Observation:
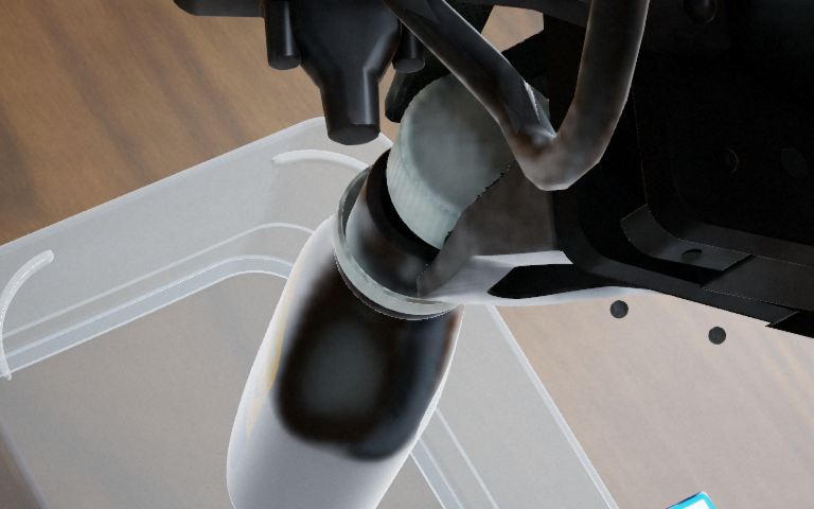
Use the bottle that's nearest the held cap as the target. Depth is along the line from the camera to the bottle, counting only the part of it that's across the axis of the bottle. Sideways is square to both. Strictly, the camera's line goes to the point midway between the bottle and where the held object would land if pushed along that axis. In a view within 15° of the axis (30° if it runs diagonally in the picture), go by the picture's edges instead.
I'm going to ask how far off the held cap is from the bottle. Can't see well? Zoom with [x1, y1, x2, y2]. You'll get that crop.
[300, 0, 620, 320]
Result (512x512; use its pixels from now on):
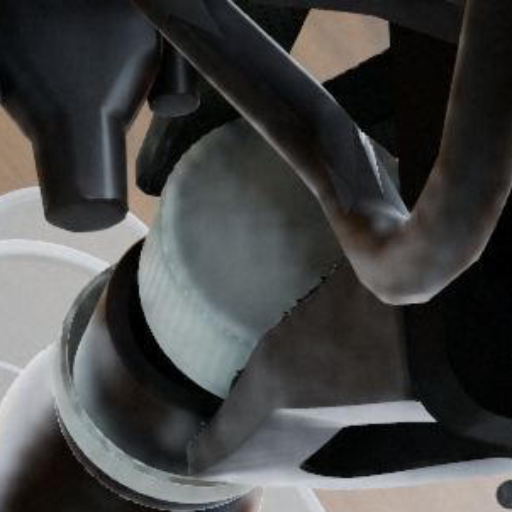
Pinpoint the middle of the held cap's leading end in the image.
(275, 287)
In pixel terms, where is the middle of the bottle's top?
(214, 315)
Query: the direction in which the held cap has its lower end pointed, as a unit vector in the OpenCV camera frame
[-0.14, 0.43, 0.89]
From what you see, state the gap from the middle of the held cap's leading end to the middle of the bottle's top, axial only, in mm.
7 mm
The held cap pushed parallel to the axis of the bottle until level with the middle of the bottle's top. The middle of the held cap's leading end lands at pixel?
(260, 317)
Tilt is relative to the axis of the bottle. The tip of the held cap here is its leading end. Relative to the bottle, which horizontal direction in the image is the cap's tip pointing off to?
Right
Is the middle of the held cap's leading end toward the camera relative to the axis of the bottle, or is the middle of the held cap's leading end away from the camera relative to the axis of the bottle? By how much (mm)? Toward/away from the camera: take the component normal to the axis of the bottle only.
Away, 3 mm
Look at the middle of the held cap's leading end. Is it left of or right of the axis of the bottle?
Right
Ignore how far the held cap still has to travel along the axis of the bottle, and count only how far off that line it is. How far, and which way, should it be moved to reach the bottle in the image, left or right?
5 mm left
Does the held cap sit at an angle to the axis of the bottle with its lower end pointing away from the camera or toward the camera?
Away
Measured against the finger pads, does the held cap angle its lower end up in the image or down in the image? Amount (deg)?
Down, 1°
